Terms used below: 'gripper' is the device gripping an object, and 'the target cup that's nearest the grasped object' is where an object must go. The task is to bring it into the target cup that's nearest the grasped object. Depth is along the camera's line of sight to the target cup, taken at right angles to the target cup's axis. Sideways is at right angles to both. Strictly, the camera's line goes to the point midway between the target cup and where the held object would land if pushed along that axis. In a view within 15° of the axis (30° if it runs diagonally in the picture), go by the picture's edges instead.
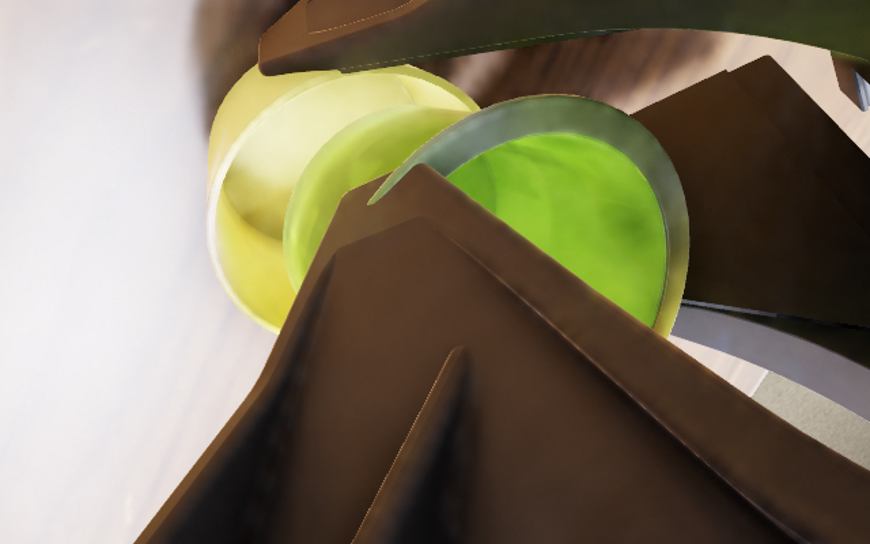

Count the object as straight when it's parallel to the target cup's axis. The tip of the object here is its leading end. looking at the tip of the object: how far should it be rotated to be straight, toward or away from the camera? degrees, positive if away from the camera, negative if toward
-2°
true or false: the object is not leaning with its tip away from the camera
false
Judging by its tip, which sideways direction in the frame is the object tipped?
Left
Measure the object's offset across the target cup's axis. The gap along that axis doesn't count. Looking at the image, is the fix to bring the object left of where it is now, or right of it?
The fix is to bring it left.
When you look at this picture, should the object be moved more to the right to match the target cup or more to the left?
left
